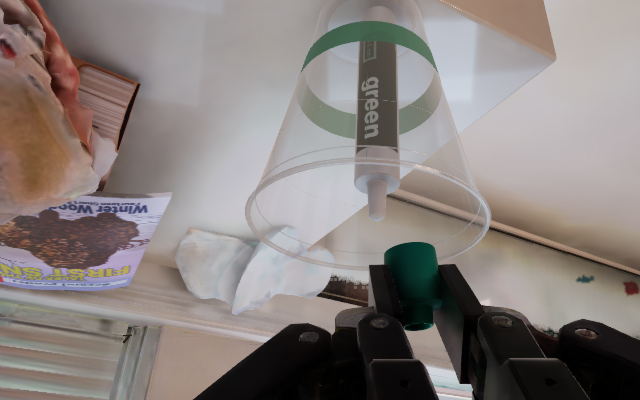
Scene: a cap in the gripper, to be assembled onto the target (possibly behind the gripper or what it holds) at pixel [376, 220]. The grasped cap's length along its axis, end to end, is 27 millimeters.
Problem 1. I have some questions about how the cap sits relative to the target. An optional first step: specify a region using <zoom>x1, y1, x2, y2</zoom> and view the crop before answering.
<zoom>320, 190, 460, 330</zoom>
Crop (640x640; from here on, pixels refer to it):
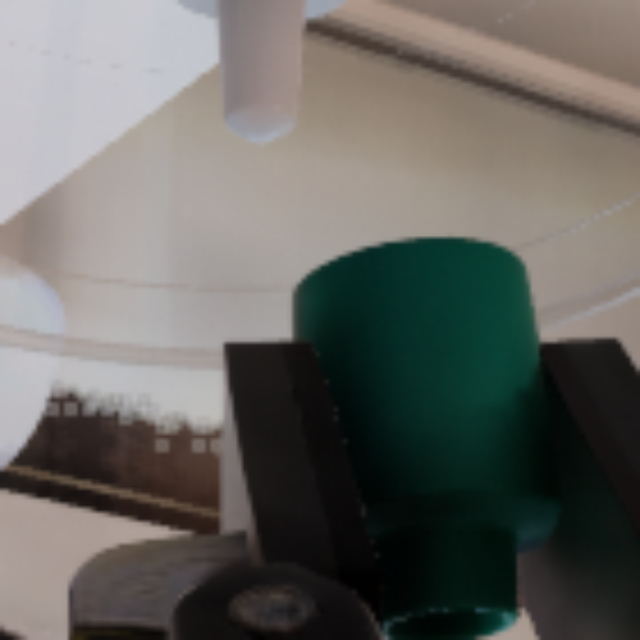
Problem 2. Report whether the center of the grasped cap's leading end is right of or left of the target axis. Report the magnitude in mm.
right, 11.6 mm
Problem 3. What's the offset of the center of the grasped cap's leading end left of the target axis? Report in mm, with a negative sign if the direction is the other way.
-11.6
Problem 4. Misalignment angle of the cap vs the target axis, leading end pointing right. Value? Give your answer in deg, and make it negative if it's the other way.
-4
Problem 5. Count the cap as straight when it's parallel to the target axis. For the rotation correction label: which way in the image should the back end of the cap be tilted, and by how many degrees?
Left, 4°
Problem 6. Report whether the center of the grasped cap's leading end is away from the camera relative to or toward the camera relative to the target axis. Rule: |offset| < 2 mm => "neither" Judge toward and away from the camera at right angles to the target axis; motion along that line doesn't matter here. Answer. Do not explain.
neither
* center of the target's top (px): [259, 137]
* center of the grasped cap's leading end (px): [406, 280]
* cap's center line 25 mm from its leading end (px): [441, 596]
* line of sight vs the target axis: 63°
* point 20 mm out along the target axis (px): [257, 368]
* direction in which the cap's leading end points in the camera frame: [0.00, -0.86, 0.52]
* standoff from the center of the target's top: 12.7 mm
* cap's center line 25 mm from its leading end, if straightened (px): [415, 599]
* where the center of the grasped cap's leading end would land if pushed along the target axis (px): [403, 135]
